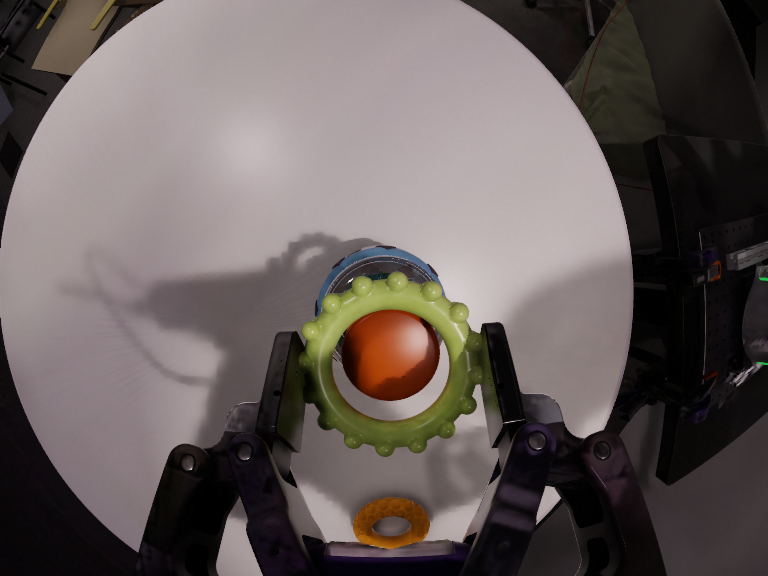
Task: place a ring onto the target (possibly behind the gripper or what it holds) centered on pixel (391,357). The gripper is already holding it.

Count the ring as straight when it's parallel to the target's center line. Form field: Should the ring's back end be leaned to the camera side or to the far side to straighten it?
The back end should be leaned 2.2° to the far side.
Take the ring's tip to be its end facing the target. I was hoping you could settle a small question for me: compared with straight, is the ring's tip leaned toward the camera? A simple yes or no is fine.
No
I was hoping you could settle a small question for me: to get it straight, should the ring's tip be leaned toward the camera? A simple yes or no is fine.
Yes
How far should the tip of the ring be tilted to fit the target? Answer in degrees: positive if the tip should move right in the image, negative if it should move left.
-3.3°
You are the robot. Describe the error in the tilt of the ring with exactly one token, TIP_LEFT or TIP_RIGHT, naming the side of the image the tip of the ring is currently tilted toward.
TIP_RIGHT
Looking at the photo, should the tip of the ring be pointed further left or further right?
It should be pointed further left.
